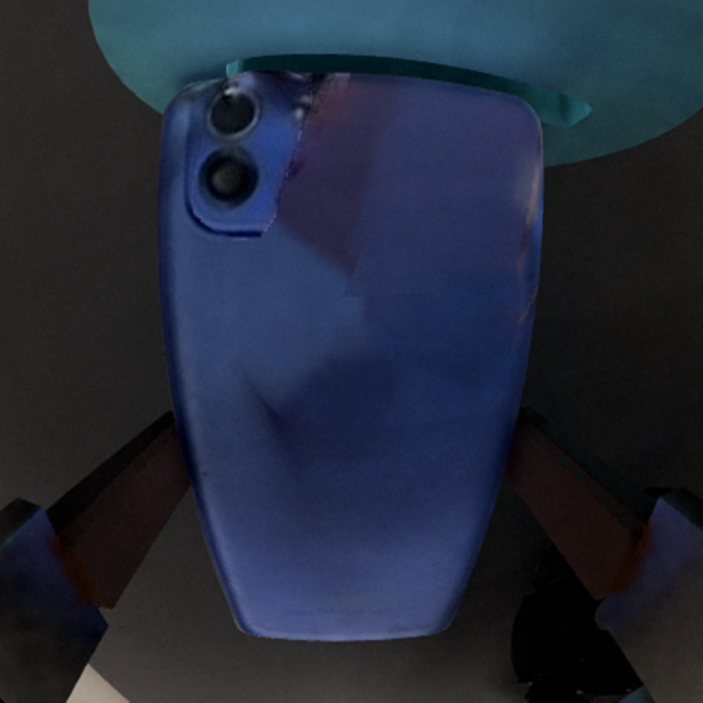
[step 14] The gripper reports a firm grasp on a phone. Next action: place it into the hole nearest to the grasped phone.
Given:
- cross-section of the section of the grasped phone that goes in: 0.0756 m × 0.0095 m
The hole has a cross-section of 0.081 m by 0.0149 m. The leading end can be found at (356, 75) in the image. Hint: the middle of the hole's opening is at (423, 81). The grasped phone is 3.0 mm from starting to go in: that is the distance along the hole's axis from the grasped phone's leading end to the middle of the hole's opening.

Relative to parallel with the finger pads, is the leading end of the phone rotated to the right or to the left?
right
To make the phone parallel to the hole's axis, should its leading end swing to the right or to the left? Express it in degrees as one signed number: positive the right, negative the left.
0
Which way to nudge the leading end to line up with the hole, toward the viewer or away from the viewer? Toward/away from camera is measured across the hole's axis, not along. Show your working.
Leading end at (356, 75), hole at (423, 81)
Gap along the axis ≈ 3.0 mm
Pushed straight in, it lands at (356, 63)
Its miss has a component of 16.6 px toward the viewer
Scale that way ≈ 2.64 px/mm
Offset = 16.6 / 2.64 = 6.3 mm
=> away
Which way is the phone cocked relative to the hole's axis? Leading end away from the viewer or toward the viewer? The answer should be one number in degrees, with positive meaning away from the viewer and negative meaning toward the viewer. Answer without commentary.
-8
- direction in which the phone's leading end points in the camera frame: [0.02, -0.98, -0.22]
